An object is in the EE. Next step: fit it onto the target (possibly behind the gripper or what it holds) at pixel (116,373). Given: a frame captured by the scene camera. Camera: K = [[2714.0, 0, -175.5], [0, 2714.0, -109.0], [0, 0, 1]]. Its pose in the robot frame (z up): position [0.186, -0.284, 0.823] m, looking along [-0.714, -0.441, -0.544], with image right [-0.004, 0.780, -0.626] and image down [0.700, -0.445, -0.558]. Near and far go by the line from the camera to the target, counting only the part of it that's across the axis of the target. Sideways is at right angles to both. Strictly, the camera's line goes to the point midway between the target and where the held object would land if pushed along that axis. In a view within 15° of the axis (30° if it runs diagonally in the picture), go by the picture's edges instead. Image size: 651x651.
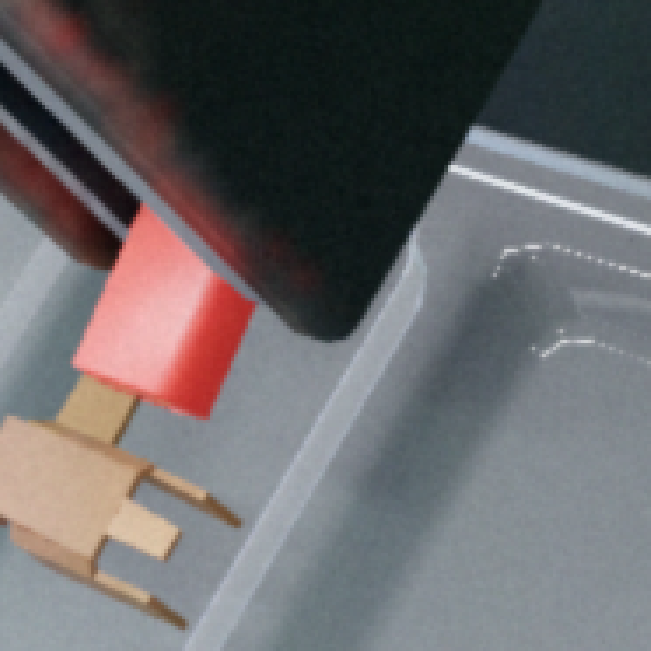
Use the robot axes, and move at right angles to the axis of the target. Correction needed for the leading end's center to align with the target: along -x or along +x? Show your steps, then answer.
Move down in the image ≈ 5.6 mm, along [0.57, -0.82, 0.00]
Move farther from the camera ≈ 7.5 mm, along [-0.82, -0.57, 0.00]
x: 5.6 × 0.57 + 7.5 × -0.82 = -3.0 mm
=> -x
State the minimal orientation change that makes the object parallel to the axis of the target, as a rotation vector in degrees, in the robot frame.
[-5, -5, 0]
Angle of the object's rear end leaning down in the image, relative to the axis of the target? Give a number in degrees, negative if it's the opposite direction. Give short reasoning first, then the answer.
Leading end at (206, 312)
10 mm back along its center line: (85, 240)
If it were straight, that would be at (97, 219)
The difference has a component of 24.5 px down in the image
At about 19.77 px/mm, that's 24.5 / 19.77 = 1.2 mm
Its rear end leans asin(1.2 / 10) = 7° that way, so its leading end points up in the image
=> 7
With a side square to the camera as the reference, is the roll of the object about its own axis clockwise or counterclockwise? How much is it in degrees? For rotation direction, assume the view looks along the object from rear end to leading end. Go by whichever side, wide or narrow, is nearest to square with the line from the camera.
counterclockwise, 10°
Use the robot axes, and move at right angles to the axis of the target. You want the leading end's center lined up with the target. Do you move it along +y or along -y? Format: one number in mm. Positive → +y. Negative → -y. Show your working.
Move down in the image ≈ 5.6 mm, along [0.57, -0.82, 0.00]
Move farther from the camera ≈ 7.5 mm, along [-0.82, -0.57, 0.00]
y: 5.6 × -0.82 + 7.5 × -0.57 = -8.9 mm
=> -8.9
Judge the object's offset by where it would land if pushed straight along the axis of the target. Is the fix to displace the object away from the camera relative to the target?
Yes
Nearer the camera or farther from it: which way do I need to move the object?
Farther from it.
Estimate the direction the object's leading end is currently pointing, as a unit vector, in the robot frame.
[-0.09, 0.09, -0.99]
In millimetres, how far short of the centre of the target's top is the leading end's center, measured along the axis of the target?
5.1 mm
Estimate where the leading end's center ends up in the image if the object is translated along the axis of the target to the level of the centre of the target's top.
(257, 357)
